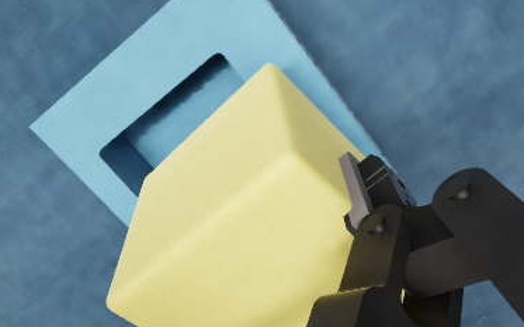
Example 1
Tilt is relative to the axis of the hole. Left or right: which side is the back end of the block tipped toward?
Right

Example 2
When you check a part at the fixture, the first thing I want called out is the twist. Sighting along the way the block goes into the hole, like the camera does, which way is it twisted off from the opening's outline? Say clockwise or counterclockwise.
counterclockwise

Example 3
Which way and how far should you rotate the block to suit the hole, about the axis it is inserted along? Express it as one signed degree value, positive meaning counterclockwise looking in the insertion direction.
-5.5°

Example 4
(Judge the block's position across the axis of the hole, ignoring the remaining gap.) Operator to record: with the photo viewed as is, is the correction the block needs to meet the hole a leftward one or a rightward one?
Leftward

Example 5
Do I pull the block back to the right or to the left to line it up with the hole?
left

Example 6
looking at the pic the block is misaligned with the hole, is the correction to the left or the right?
to the left

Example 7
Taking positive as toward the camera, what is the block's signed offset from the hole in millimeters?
+7.3 mm

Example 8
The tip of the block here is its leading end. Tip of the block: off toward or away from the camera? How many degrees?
Toward, 9.2°
